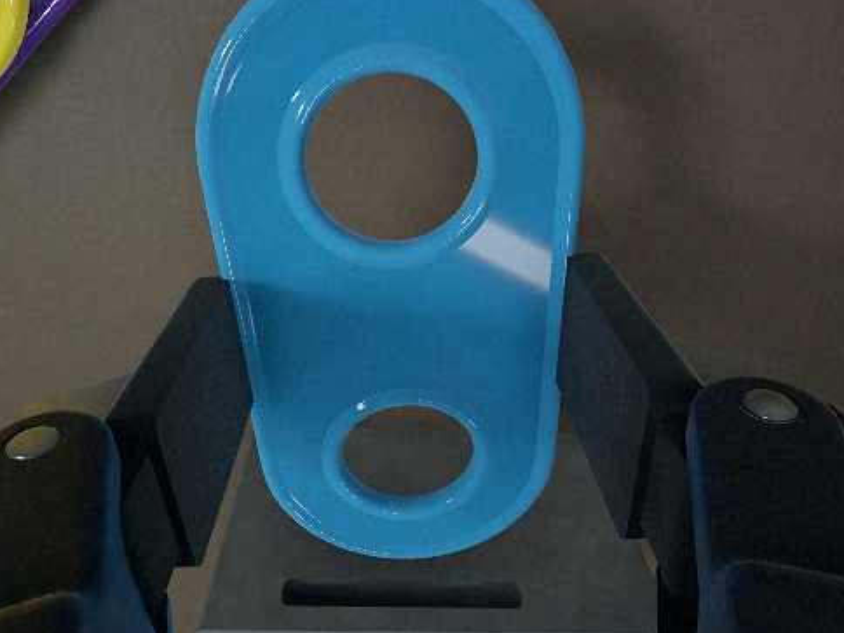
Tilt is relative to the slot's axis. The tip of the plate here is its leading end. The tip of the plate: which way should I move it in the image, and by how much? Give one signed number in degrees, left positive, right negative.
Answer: 6°

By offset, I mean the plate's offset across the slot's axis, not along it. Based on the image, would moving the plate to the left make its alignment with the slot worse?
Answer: No

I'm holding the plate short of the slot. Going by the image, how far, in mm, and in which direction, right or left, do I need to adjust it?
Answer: 2 mm, left

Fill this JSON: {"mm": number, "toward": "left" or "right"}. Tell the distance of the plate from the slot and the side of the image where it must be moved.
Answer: {"mm": 2, "toward": "left"}

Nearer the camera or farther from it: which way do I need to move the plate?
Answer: Nearer the camera.
